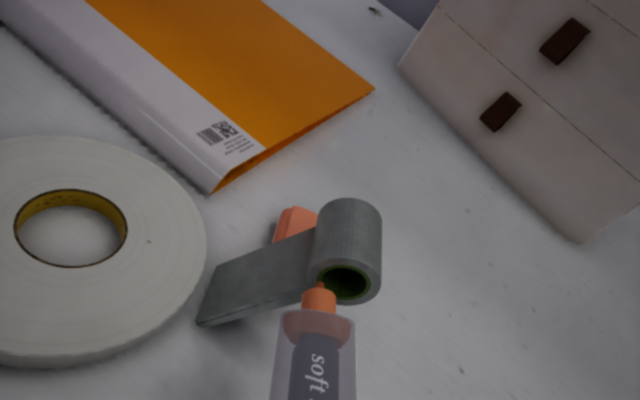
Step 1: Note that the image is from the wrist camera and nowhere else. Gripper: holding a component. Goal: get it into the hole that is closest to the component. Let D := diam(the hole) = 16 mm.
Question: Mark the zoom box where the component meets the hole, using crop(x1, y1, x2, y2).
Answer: crop(260, 240, 410, 390)
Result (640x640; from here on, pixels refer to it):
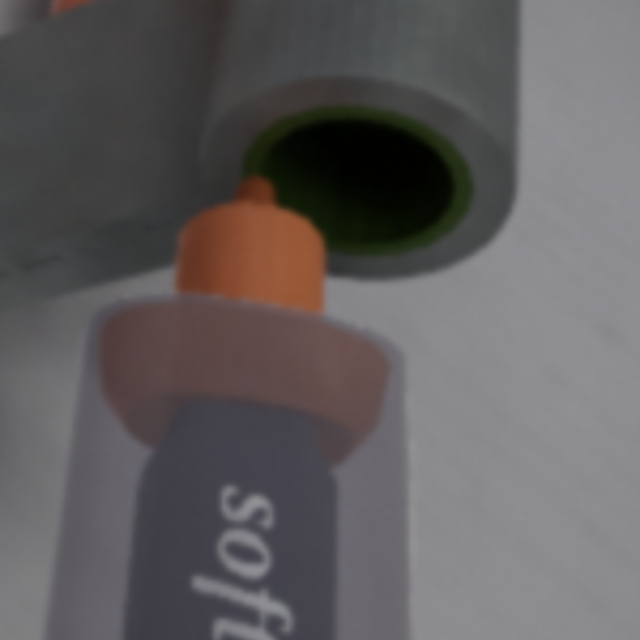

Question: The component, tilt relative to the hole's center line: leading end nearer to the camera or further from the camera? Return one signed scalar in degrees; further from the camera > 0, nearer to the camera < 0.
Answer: -0.6

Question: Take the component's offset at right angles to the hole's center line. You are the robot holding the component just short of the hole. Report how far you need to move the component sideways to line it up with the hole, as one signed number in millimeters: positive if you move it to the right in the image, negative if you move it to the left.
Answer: +8.3 mm

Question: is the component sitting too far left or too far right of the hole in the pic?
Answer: too far left

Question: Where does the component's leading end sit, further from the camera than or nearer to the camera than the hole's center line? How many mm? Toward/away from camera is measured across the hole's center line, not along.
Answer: 0.6 mm further

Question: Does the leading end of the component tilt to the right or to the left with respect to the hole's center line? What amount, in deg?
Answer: 4.3° left

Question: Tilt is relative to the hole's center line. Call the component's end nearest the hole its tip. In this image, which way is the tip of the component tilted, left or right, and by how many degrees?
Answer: Left, 4.3 degrees

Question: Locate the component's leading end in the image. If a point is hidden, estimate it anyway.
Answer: (256, 181)

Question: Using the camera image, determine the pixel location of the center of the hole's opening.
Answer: (356, 183)

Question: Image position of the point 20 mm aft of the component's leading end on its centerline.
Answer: (244, 393)

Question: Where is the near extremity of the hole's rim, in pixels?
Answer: (366, 119)

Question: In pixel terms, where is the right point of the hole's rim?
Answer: (454, 196)

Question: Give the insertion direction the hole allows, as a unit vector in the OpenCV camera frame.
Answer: [0.12, -0.64, 0.76]

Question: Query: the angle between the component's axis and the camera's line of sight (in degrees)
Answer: 51.6

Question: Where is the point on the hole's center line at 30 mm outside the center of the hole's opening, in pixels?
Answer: (324, 516)

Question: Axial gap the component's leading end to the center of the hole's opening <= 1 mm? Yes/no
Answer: yes

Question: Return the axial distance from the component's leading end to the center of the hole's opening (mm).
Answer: 0.7

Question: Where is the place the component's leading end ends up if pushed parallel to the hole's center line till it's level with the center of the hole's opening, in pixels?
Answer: (256, 174)
